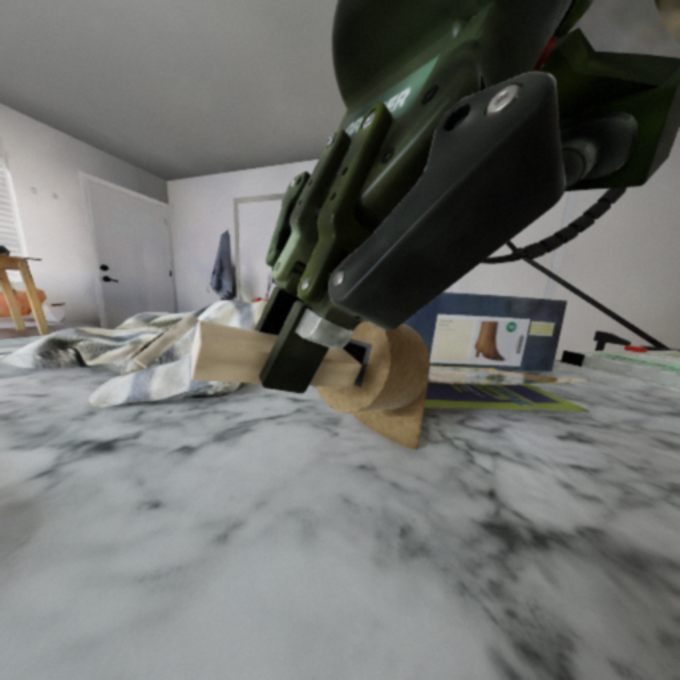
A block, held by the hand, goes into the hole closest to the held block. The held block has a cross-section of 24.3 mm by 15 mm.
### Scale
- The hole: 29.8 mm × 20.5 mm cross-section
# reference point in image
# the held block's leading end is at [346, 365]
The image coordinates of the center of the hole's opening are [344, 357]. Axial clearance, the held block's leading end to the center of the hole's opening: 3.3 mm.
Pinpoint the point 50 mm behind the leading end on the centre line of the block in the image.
[262, 355]
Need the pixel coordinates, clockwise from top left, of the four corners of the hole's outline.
[333, 337], [366, 347], [357, 381], [325, 366]
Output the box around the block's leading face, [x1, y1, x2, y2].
[332, 346, 362, 388]
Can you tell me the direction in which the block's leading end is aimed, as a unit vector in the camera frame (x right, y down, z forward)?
[0.79, 0.16, 0.59]
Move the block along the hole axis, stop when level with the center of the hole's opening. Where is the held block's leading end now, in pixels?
[349, 366]
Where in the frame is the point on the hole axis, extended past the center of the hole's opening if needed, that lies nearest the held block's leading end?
[340, 357]
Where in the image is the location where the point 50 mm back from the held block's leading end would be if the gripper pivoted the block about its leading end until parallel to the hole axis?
[268, 357]
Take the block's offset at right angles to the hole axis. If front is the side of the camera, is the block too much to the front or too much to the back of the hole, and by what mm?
Too much to the front, 5.3 mm.
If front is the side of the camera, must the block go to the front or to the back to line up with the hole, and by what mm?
To the back, 5.3 mm.
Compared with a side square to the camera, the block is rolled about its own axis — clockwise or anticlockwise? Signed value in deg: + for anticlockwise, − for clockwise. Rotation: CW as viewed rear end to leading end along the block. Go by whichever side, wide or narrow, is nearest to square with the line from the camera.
-25
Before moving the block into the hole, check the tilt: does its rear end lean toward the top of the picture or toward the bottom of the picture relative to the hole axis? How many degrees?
0 deg
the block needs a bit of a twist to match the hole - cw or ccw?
ccw
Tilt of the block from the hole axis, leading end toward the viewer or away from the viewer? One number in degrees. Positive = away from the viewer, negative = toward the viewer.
-7
